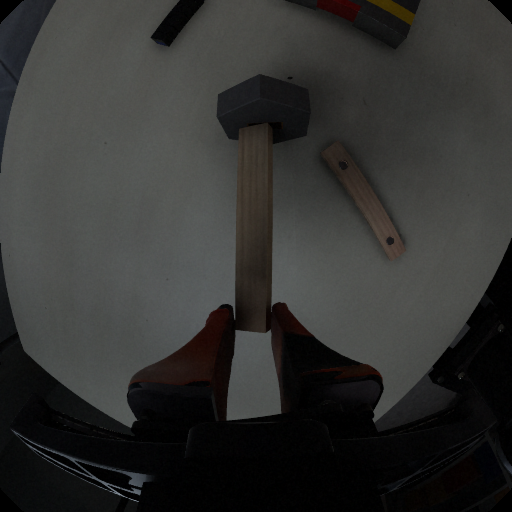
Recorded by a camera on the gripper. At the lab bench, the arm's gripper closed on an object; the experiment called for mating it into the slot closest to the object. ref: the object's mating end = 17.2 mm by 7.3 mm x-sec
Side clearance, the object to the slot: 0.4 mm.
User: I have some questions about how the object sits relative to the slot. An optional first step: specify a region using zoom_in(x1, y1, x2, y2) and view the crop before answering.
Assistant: zoom_in(180, 110, 320, 250)
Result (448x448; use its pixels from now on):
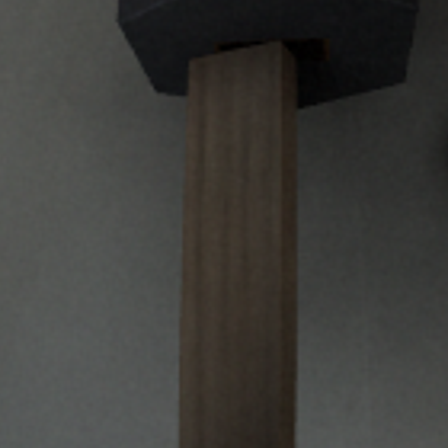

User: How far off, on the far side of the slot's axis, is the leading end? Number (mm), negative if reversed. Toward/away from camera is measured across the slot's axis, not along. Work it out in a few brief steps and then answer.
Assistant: Leading end at (242, 58), slot at (272, 51)
Gap along the axis ≈ 1.3 mm
Pushed straight in, it lands at (242, 51)
Its miss has a component of 0.5 px towards the camera
Scale that way ≈ 2.7 px/mm
Offset = 0.5 / 2.7 = 0.2 mm
Final answer: -0.2

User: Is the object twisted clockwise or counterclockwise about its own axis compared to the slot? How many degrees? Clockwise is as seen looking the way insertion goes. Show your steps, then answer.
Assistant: Across its leading end, its midline runs from (197, 67) to (288, 48)
Matched to the slot, that would run from (192, 61) to (292, 56)
So it's rolled about 18° counterclockwise
Final answer: Counterclockwise, 18 deg

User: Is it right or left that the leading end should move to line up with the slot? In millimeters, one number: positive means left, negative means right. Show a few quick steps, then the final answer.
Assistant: Leading end at (242, 58), slot at (272, 51)
Gap along the axis ≈ 1.3 mm
Pushed straight in, it lands at (242, 51)
Its miss has a component of 30.6 px left
Scale that way ≈ 5.83 px/mm
Offset = 30.6 / 5.83 = 5.2 mm
Final answer: -5.2

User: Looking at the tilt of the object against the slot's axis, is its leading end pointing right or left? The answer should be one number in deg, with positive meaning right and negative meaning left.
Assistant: 1

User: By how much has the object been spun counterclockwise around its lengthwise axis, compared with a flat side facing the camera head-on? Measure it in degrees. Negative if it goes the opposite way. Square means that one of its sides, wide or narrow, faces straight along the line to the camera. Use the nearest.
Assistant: 25

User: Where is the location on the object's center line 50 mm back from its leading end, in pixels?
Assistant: (239, 339)

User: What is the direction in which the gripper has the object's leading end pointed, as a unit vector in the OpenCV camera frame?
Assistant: [0.01, -1.00, -0.01]

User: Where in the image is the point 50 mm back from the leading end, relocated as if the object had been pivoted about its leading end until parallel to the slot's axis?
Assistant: (242, 340)
